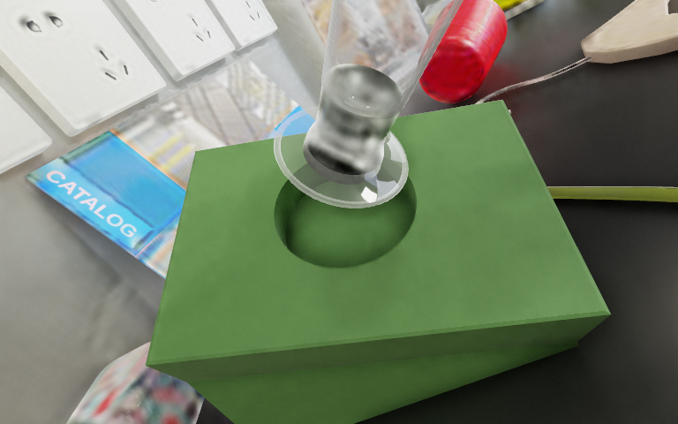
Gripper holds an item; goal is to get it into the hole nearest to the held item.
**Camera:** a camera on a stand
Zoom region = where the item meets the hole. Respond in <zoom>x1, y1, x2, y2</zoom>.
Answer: <zoom>180, 0, 580, 400</zoom>
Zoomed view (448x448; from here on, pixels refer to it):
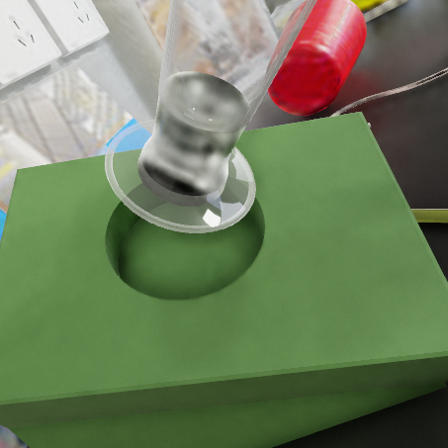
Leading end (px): (181, 172)
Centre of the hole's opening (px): (182, 227)
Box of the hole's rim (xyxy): [105, 168, 264, 299]
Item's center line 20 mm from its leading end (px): (199, 120)
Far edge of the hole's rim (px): (170, 171)
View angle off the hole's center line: 37 deg
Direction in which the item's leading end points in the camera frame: [-0.23, 0.58, 0.78]
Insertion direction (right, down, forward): [0.16, 0.57, 0.81]
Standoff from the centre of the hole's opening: 9.8 mm
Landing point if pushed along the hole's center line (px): (186, 193)
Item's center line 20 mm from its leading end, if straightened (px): (170, 121)

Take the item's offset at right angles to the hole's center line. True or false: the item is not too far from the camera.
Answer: False

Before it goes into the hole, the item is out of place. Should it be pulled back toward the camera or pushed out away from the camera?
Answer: Pulled back

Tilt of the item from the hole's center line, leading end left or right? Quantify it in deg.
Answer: 22 deg left

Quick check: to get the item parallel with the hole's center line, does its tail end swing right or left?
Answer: Left
